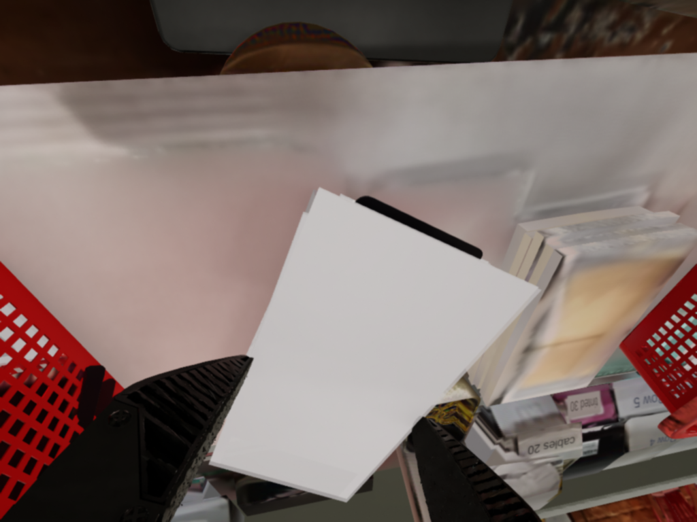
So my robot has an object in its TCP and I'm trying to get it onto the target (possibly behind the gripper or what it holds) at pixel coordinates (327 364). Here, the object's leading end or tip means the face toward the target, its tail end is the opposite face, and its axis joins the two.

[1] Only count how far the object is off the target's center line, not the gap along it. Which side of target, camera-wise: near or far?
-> Near.
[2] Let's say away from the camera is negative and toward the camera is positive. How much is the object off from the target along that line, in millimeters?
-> +15.5 mm
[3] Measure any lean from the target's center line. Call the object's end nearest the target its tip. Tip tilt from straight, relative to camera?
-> 10° away from the camera.
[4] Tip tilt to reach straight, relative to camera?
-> 10° toward the camera.
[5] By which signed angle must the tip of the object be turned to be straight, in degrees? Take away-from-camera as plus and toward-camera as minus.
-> -10°
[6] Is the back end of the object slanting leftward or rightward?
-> It slants leftward.
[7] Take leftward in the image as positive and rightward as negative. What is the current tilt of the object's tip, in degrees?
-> -11°
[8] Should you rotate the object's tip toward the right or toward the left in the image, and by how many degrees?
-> Toward the left, 11°
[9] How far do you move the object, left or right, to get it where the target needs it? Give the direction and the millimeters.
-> 3.3 mm left
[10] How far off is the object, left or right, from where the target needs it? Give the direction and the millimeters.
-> 3.3 mm right
